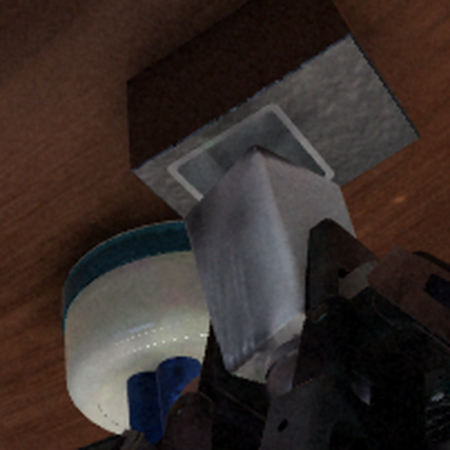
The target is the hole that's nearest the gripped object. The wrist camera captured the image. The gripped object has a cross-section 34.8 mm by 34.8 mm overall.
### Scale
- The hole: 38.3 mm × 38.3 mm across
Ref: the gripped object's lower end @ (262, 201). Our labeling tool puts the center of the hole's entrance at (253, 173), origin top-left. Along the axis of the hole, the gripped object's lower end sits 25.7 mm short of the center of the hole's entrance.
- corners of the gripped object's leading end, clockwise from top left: (253, 140), (341, 183), (269, 253), (181, 217)
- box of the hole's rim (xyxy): [174, 109, 327, 228]
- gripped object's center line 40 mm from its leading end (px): (292, 304)
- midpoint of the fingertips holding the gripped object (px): (296, 282)
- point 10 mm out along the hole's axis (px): (258, 192)
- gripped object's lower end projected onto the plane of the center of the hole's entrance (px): (247, 148)
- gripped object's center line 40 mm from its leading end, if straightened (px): (291, 305)
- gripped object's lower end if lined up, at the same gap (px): (268, 226)
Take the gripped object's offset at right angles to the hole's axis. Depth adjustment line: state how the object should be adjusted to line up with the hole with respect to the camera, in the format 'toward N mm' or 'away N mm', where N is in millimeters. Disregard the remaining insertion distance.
away 11.7 mm
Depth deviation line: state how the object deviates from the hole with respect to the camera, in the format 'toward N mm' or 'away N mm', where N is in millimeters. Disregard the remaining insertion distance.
toward 11.7 mm
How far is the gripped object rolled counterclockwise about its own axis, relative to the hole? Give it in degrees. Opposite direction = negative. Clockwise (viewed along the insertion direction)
+19
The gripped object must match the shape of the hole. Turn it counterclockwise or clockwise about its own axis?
clockwise
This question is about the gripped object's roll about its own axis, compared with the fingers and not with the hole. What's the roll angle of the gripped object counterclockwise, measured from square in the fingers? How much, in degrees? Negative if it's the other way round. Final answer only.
+6
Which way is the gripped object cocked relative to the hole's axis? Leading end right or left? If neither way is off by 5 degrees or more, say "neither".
neither
